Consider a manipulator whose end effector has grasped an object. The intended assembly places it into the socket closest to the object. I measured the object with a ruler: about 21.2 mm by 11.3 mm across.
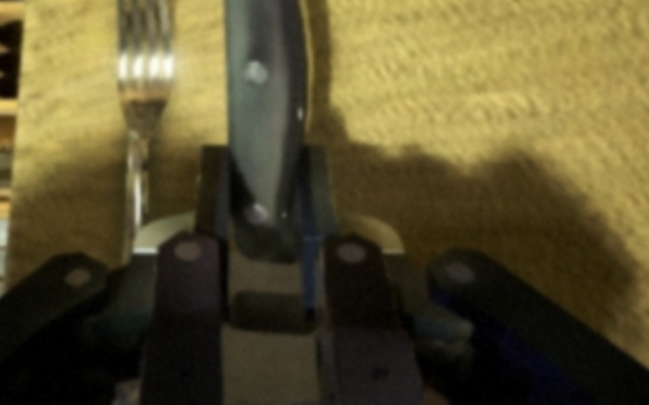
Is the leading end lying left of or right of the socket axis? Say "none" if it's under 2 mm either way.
none

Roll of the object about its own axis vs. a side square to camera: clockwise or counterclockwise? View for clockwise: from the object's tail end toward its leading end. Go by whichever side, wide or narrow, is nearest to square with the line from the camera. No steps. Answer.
Clockwise

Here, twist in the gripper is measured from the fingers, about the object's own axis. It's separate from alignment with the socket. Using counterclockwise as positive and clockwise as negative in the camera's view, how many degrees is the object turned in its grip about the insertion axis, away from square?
-11°

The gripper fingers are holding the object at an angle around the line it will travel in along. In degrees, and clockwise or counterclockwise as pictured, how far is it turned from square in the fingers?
11 degrees, clockwise

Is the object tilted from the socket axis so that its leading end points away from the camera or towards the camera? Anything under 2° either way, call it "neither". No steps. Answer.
neither

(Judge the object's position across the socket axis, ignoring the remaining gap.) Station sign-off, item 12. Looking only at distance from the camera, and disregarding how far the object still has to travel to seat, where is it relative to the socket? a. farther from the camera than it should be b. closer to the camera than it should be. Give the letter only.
b
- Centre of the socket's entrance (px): (273,312)
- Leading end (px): (274,253)
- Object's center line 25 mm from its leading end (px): (273,174)
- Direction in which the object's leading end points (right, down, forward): [0.01, 0.92, 0.39]
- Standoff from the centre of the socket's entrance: 27.0 mm
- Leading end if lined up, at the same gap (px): (270,236)
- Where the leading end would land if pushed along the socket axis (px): (276,330)
